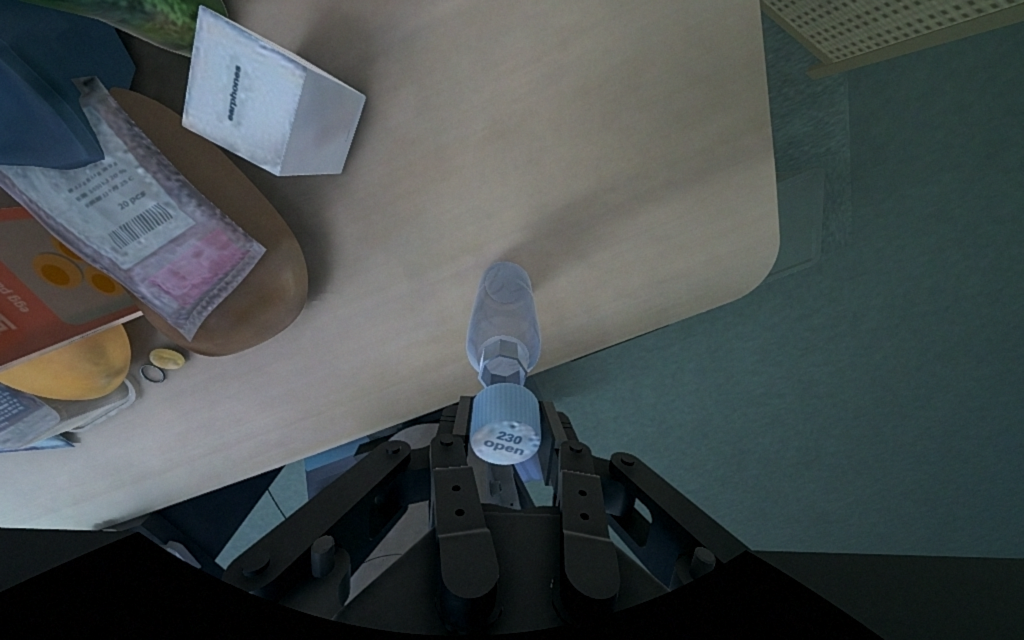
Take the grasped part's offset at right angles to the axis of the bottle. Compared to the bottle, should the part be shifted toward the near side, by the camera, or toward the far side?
Toward the near side, 2.2 mm.
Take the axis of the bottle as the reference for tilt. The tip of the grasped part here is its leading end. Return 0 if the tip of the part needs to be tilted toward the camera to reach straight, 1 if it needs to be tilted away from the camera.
1
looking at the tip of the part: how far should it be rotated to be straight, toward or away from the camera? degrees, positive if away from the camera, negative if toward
+8°
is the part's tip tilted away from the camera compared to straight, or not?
no
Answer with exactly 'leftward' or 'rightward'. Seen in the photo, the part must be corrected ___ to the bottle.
leftward
